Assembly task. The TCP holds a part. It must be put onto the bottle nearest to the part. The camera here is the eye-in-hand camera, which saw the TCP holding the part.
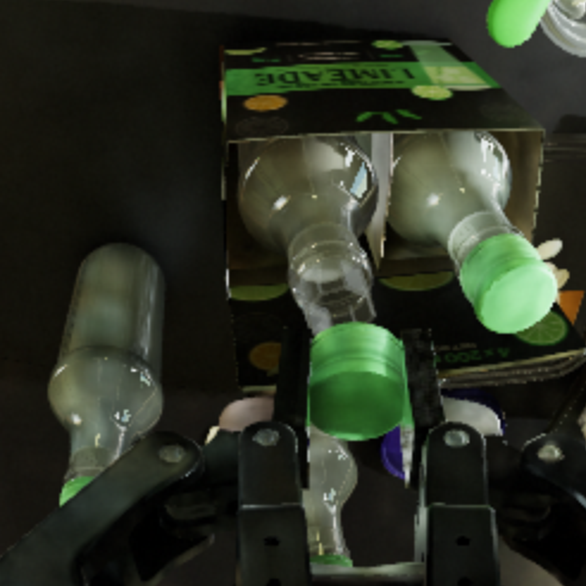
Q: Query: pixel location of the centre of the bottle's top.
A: x=340, y=314

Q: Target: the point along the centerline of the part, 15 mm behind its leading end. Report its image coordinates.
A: x=356, y=400

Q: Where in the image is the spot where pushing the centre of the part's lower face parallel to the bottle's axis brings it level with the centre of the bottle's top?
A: x=341, y=314

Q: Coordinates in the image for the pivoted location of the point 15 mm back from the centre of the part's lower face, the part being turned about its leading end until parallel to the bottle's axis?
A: x=366, y=399

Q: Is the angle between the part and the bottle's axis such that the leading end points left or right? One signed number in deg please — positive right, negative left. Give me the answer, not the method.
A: 9

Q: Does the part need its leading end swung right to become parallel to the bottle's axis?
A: no

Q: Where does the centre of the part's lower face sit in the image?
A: x=354, y=358
